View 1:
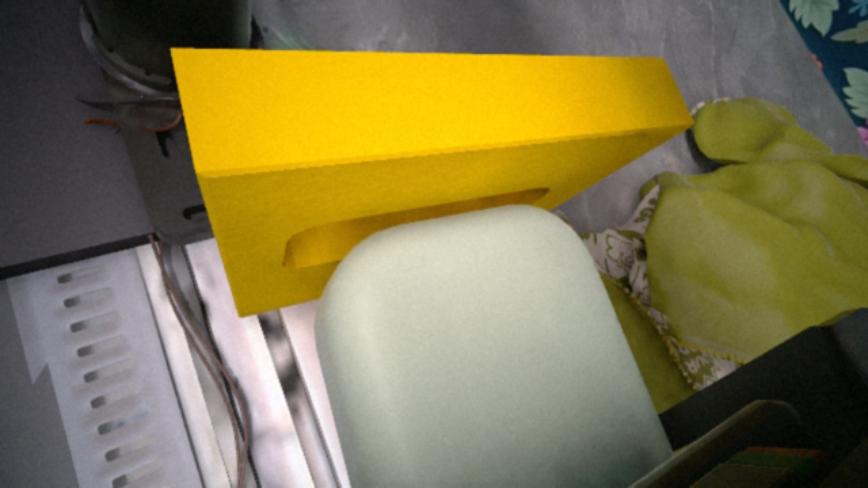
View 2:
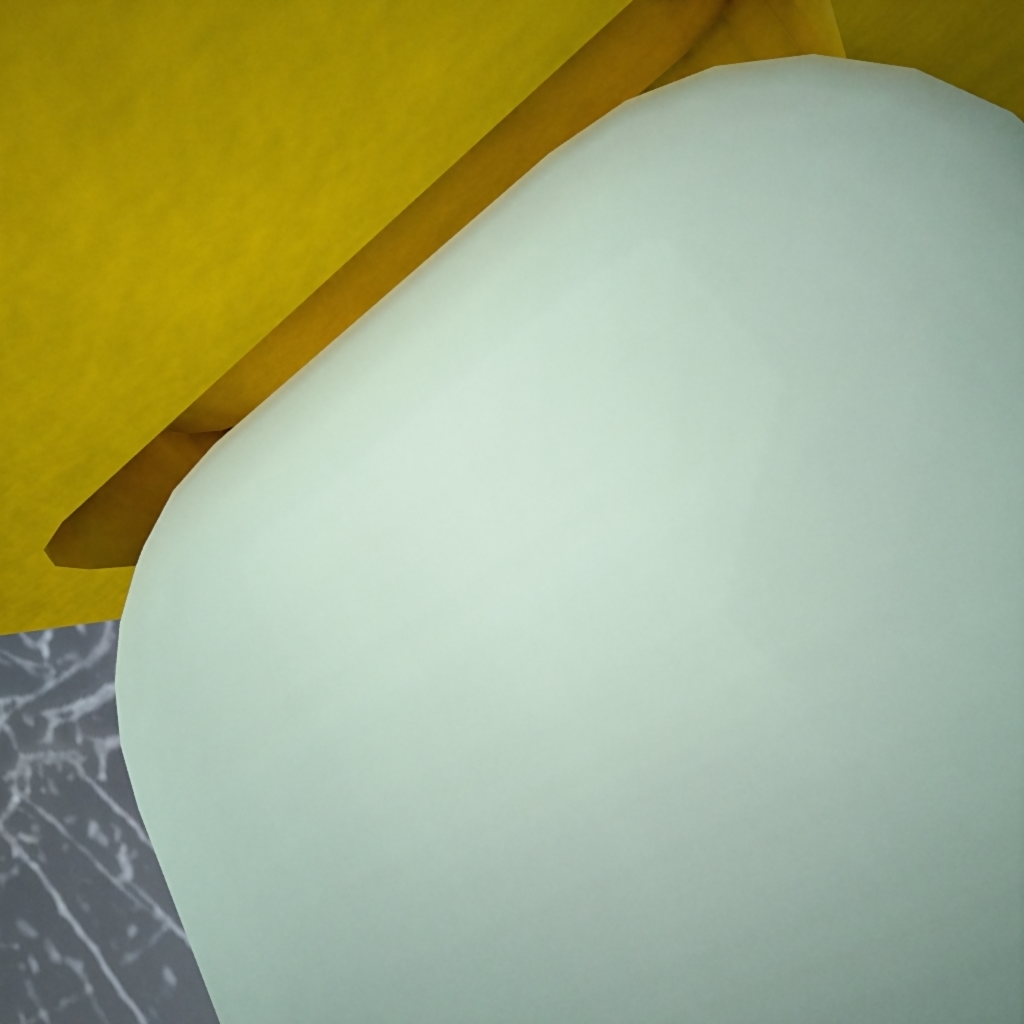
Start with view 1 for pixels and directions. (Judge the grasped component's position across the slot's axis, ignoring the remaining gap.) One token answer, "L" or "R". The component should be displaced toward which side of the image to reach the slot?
L

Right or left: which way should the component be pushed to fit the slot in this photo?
It should be pushed to the left.

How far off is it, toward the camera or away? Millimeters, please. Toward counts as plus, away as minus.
+2 mm
